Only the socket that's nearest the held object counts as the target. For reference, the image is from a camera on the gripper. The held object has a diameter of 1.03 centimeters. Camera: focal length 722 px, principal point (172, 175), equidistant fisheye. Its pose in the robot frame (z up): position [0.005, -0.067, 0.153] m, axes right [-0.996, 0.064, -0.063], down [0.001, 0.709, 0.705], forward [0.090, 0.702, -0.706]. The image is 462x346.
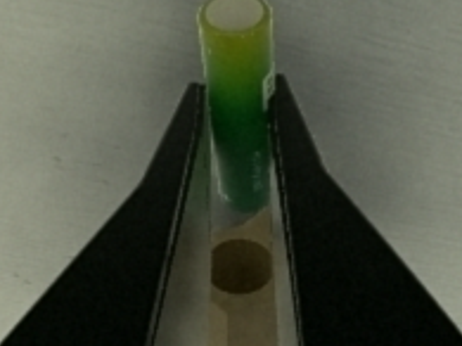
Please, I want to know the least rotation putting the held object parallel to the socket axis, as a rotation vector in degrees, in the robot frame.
[9, 0, -3]

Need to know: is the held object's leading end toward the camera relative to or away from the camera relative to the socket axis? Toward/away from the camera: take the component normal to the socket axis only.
Away

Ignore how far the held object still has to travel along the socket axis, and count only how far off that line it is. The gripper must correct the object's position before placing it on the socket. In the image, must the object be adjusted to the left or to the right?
To the left

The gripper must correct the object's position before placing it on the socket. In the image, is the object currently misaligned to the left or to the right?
To the right

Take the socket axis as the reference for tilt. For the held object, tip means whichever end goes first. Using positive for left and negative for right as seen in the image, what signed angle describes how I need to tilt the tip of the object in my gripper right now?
3°

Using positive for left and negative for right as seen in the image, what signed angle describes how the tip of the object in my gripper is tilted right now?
-3°

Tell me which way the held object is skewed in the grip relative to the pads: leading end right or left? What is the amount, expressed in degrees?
0 degrees

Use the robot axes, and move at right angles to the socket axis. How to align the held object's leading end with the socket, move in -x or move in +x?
+x

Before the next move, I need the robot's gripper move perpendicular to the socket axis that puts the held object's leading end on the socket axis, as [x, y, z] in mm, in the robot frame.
[1.4, 0.0, 1.7]

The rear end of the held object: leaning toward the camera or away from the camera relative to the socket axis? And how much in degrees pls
Toward, 9 degrees

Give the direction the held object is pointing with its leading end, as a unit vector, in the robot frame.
[-0.05, 0.99, -0.16]
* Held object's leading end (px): (247, 194)
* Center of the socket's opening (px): (239, 265)
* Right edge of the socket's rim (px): (274, 266)
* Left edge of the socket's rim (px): (204, 265)
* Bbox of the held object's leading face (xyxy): [221, 173, 274, 217]
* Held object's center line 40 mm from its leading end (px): (236, 34)
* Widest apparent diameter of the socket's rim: 70 px
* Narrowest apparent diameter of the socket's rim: 55 px
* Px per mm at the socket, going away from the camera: 3.9
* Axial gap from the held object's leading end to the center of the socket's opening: 19 mm
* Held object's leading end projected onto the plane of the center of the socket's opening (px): (246, 259)
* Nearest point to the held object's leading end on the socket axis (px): (239, 201)
